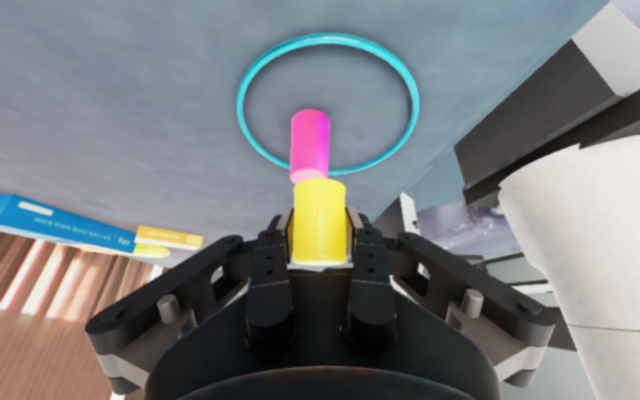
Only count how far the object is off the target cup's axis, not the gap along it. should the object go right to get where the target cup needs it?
no
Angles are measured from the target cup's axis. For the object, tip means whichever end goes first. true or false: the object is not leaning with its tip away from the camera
true
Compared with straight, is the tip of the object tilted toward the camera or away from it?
The tip is tilted 3.8° toward the camera.
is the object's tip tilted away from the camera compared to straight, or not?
no
